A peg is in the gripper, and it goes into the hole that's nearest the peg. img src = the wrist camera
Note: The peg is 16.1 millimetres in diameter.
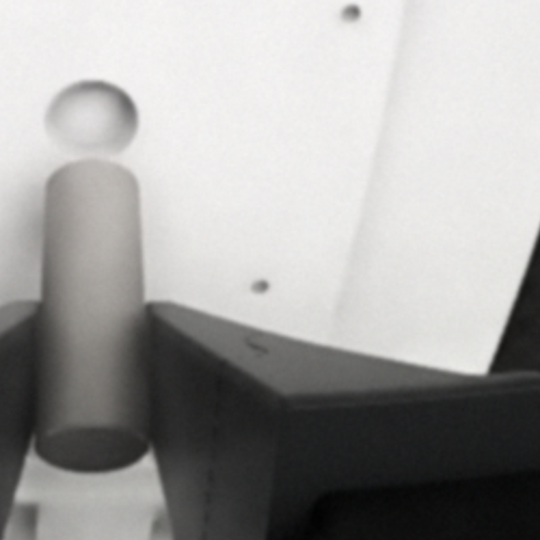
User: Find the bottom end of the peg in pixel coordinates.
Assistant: (92, 188)
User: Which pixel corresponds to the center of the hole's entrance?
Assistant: (91, 122)
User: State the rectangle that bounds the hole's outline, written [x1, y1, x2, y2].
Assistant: [44, 80, 137, 162]
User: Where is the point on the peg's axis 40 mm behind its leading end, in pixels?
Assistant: (92, 395)
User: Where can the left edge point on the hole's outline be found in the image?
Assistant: (44, 124)
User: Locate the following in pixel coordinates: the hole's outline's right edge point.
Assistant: (138, 120)
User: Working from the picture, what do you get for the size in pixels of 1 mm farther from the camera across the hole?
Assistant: 4.8
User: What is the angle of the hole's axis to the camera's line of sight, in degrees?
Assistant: 29.1 degrees
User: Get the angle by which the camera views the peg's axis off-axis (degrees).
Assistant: 49.0 degrees
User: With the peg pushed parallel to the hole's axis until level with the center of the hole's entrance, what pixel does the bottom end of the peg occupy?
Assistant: (90, 138)
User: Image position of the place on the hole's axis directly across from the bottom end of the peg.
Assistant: (93, 172)
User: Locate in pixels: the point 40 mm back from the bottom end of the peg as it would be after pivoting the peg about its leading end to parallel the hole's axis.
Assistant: (97, 346)
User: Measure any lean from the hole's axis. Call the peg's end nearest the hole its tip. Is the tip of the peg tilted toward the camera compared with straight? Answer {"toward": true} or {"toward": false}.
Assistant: {"toward": true}
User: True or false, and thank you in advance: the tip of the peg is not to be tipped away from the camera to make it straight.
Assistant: False
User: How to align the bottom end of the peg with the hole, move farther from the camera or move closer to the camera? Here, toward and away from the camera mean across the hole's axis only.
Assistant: closer
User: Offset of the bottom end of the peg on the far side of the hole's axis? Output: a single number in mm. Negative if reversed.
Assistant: 3.3
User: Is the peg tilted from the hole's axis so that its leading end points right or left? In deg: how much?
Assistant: right, 1.4 degrees
